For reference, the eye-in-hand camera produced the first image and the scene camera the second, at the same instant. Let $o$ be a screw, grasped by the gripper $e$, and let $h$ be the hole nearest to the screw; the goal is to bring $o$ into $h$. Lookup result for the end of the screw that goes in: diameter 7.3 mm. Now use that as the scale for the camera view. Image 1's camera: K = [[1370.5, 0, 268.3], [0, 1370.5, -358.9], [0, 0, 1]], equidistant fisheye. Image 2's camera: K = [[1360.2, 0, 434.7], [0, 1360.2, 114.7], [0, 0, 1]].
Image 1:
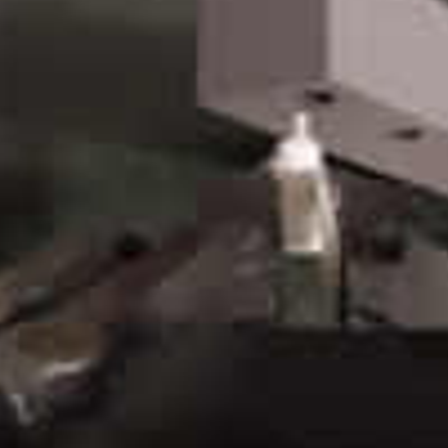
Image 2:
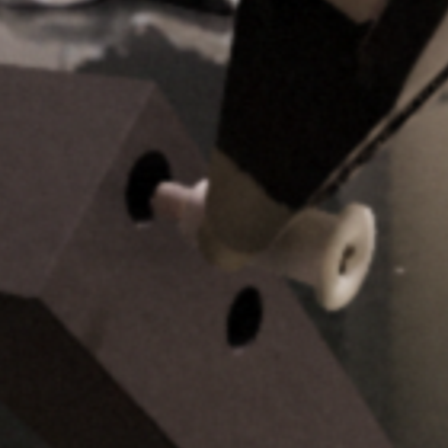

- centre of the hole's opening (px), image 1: [310, 98]
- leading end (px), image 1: [297, 113]
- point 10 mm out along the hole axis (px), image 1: [309, 155]
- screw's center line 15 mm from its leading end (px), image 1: [296, 201]
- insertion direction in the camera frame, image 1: [0.02, -0.81, 0.59]
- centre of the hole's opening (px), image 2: [149, 188]
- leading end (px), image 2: [158, 197]
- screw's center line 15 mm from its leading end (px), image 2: [279, 236]
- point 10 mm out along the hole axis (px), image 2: [226, 200]
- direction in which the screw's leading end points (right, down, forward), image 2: [-0.90, -0.25, 0.35]
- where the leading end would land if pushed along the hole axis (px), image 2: [137, 193]
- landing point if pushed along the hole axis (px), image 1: [297, 98]
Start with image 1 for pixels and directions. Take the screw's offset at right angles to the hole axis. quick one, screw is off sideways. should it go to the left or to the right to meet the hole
to the right
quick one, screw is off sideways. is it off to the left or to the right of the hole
to the left
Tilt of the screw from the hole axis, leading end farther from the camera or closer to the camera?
closer
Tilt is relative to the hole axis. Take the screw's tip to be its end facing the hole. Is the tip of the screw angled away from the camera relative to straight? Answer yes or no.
no
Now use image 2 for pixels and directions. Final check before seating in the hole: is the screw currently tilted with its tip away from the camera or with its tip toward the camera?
It is tilted with its tip 4° toward the camera.
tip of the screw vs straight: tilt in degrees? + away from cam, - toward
-4°
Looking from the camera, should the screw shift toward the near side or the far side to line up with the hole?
Far side
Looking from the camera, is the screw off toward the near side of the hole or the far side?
Near side
